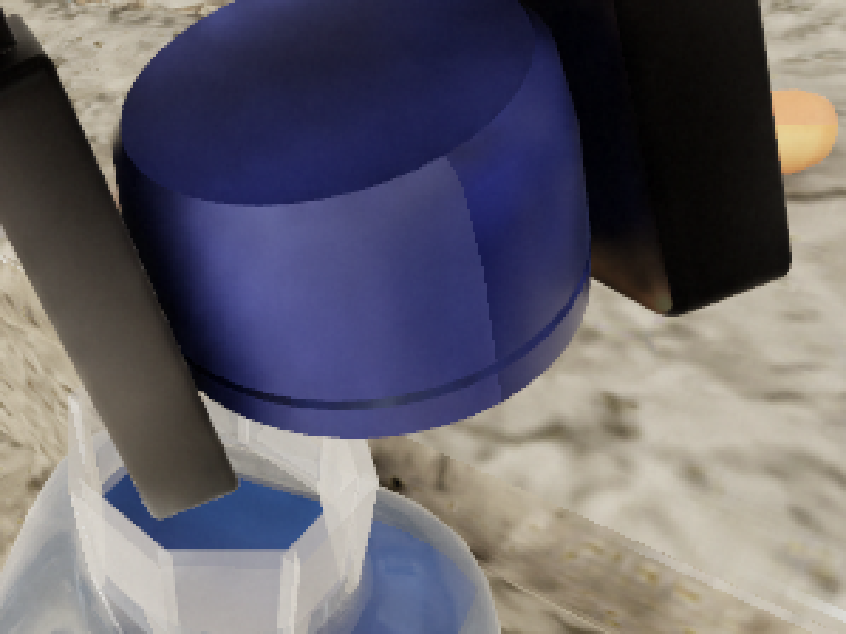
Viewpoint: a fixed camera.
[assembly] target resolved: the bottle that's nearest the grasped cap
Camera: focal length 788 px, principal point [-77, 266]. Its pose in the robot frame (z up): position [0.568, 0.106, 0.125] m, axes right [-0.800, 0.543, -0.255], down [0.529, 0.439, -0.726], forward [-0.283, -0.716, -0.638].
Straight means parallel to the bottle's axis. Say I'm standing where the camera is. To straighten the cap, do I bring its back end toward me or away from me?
Away
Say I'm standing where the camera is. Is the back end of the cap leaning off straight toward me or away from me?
Toward
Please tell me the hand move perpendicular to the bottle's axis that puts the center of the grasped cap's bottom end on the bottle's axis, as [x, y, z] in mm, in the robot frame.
[14.7, -1.6, 0.0]
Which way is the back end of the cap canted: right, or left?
It's canted left.
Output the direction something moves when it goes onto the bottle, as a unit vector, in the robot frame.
[0.00, 0.00, -1.00]
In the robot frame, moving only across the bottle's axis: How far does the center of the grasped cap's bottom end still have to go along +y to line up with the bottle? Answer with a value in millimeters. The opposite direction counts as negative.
-1.6
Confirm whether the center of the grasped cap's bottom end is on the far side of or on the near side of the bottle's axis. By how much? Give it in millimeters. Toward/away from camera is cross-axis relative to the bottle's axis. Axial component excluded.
far side, 10.9 mm
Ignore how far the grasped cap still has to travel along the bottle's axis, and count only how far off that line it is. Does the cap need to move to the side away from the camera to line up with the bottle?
No
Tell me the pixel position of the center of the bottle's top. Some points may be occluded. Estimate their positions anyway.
[209, 434]
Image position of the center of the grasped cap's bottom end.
[344, 279]
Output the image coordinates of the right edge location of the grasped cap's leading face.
[587, 262]
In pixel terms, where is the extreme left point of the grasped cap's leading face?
[156, 292]
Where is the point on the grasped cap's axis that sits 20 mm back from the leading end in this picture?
[305, 92]
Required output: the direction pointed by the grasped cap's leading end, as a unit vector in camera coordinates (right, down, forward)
[0.46, 0.66, 0.60]
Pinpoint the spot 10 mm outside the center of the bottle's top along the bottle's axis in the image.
[206, 359]
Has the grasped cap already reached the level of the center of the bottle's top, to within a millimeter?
no
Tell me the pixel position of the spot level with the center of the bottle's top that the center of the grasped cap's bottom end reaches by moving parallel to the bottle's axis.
[335, 350]
